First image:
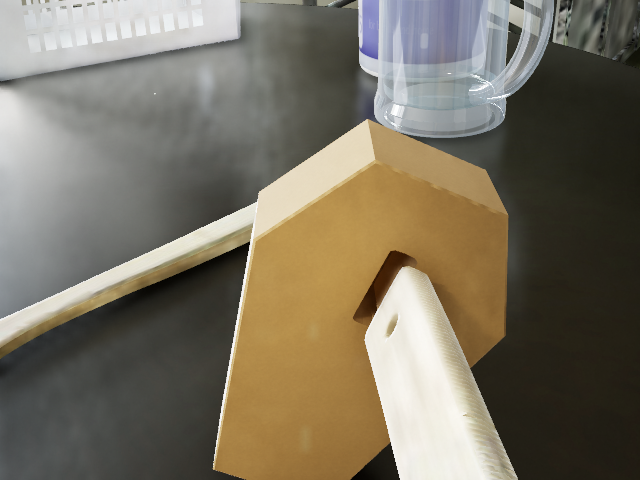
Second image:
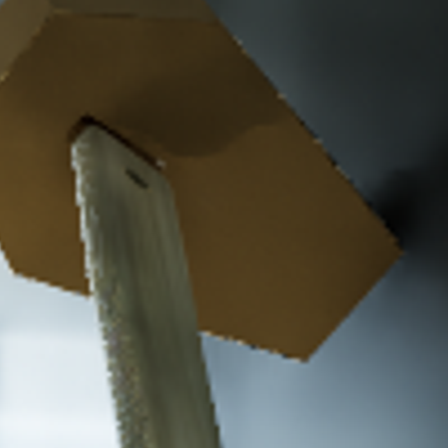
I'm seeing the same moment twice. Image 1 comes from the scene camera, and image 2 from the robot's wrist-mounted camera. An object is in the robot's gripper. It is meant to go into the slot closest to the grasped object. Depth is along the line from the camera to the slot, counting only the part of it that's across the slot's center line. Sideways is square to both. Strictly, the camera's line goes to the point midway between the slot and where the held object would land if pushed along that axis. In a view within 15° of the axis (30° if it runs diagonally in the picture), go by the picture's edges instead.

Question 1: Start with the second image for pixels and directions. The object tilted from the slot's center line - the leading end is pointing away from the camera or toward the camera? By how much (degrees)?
8 deg away
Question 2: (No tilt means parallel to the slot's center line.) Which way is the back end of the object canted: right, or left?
It's canted left.
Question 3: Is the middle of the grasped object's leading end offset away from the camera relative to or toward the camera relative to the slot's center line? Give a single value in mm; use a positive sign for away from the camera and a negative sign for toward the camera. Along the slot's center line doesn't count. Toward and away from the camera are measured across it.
-2
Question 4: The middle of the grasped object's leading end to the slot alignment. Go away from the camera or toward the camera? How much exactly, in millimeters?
2 mm away
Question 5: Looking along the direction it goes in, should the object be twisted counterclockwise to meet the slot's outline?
Yes.
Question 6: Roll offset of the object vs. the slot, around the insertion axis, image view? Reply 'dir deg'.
cw 2
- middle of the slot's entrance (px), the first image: (384, 290)
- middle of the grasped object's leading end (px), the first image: (394, 304)
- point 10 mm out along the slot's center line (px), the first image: (387, 310)
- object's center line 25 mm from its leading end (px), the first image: (406, 345)
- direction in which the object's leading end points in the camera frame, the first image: [-0.03, -0.31, 0.95]
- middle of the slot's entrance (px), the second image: (115, 153)
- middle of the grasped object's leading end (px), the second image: (121, 161)
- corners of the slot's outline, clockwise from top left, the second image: (84, 111), (167, 165), (144, 193), (61, 139)
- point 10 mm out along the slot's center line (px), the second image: (124, 172)
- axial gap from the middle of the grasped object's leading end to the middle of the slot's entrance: 8 mm
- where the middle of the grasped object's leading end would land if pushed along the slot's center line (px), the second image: (113, 145)
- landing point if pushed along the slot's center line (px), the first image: (391, 287)
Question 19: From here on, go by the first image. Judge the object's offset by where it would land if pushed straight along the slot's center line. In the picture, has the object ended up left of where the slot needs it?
No
